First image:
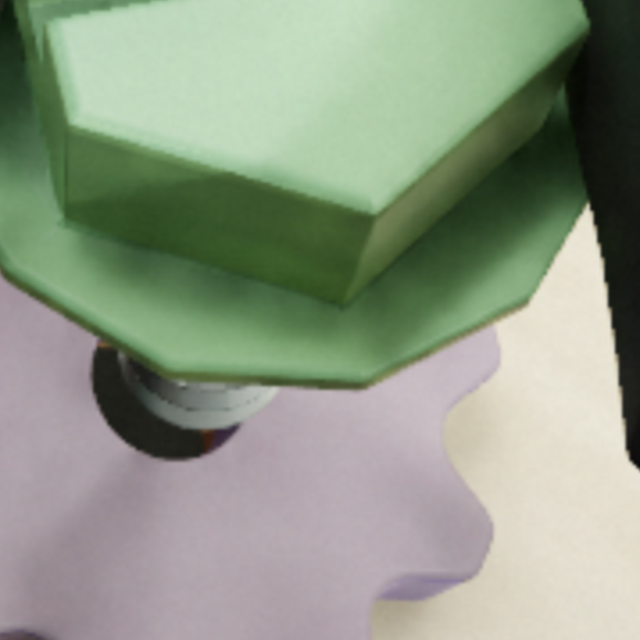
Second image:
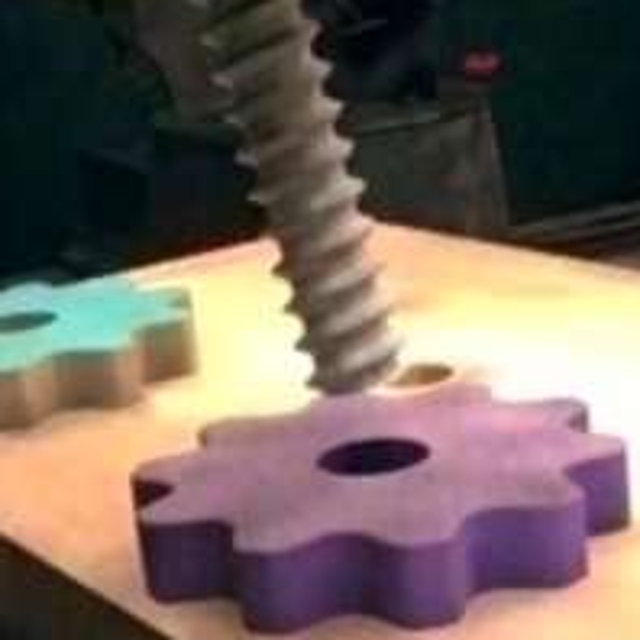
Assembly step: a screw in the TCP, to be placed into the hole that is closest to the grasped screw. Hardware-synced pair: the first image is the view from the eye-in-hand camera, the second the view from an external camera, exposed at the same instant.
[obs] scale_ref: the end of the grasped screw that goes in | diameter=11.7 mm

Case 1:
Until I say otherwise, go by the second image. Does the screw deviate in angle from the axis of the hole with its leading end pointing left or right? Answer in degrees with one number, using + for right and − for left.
10

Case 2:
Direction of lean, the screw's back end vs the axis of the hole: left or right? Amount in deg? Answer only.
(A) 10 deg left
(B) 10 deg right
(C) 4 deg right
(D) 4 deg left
A

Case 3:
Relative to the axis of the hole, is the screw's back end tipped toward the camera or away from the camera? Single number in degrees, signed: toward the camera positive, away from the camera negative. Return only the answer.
-7

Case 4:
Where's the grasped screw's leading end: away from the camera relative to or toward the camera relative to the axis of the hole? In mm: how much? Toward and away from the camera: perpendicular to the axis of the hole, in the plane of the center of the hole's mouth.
0.3 mm toward
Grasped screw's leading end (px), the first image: x=194, y=354
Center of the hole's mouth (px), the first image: x=171, y=378
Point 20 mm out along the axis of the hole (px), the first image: x=251, y=297
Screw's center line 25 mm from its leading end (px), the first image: x=223, y=216
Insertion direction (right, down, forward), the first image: [-0.20, 0.40, 0.89]
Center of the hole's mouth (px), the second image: x=372, y=455
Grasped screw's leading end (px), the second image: x=360, y=385
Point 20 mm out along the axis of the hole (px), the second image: x=353, y=270
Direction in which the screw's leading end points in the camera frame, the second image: [0.28, 0.93, 0.24]
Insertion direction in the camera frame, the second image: [0.10, 0.93, 0.36]
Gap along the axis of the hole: 7.9 mm
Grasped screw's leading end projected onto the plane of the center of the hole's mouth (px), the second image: x=367, y=457
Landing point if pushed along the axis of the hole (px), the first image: x=165, y=384

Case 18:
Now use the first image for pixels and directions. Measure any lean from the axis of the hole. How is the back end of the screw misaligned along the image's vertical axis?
Tilted up

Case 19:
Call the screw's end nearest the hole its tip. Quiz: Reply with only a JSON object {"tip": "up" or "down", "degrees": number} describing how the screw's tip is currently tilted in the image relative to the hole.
{"tip": "down", "degrees": 3}

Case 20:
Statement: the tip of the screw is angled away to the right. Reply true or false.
true

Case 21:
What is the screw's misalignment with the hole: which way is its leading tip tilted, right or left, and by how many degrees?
Right, 12 degrees

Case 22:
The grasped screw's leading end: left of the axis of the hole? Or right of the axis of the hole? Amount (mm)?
0.4 mm left

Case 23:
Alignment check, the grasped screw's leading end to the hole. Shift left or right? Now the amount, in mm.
0.4 mm right
